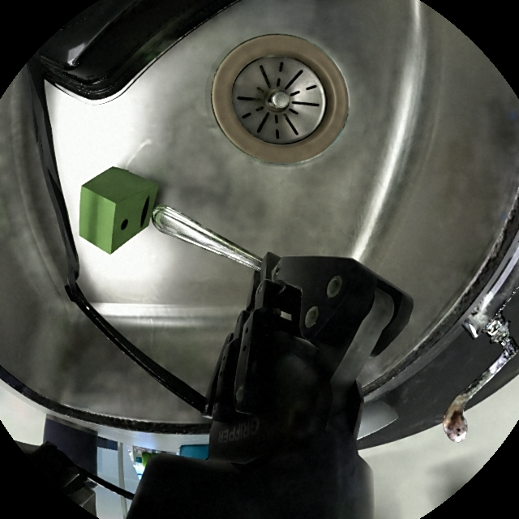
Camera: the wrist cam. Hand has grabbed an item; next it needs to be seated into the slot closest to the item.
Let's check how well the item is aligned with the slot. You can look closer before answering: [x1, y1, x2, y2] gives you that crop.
[120, 170, 240, 290]
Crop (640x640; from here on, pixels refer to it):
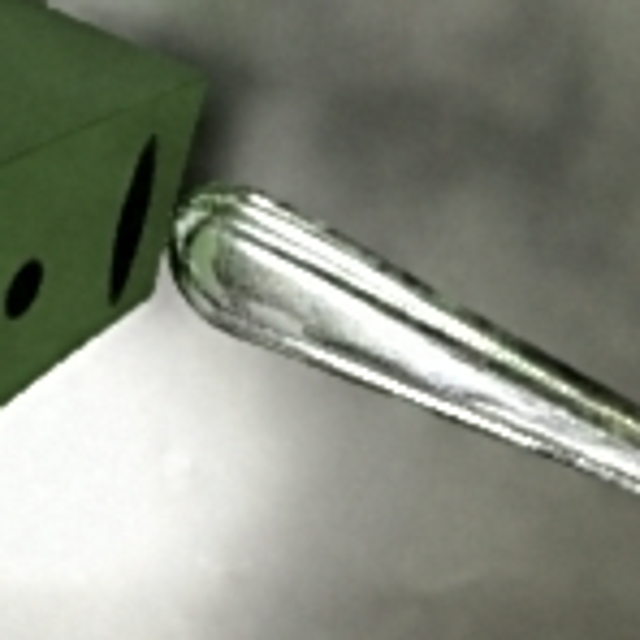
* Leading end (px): [171, 226]
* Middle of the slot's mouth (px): [131, 223]
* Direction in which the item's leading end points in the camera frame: [-0.89, -0.43, -0.15]
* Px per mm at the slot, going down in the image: 7.2
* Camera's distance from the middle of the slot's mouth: 16.6 cm
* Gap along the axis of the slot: 6.0 mm
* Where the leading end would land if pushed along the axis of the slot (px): [137, 210]
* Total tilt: 0°
